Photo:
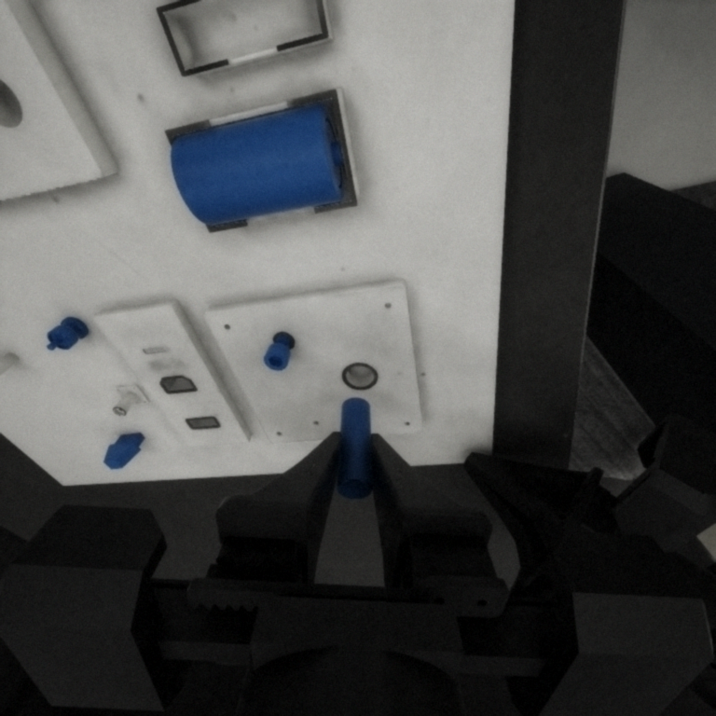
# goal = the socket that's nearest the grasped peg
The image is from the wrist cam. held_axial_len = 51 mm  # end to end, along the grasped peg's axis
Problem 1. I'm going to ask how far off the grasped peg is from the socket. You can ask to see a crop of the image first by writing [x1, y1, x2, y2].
[260, 330, 440, 510]
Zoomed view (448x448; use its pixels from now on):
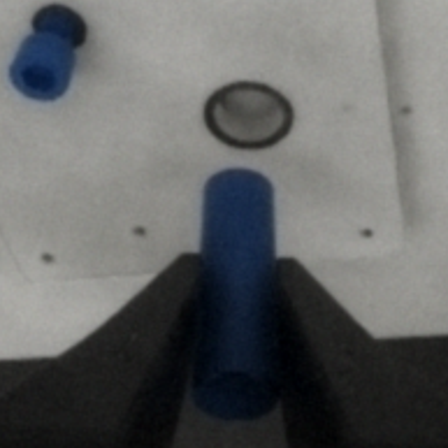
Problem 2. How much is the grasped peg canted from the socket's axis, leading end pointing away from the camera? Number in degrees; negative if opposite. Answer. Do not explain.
-1
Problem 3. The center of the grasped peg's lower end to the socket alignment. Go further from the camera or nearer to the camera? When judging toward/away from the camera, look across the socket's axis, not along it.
Nearer
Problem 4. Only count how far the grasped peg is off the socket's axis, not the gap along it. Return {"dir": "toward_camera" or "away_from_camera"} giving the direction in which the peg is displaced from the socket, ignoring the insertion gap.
{"dir": "away_from_camera"}
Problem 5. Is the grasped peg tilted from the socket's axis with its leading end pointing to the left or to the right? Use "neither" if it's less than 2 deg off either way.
Left
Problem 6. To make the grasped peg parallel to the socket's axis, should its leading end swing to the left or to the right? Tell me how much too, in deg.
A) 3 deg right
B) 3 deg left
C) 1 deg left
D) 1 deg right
A
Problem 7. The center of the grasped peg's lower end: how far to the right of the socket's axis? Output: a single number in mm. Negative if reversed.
-0.5
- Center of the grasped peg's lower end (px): (238, 191)
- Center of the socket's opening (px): (248, 116)
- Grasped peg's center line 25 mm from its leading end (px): (236, 282)
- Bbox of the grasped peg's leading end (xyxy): [202, 166, 274, 215]
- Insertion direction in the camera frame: [0.07, -0.62, 0.79]
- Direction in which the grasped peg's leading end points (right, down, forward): [0.02, -0.63, 0.78]
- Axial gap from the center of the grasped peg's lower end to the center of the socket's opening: 22.1 mm
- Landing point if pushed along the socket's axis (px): (245, 126)
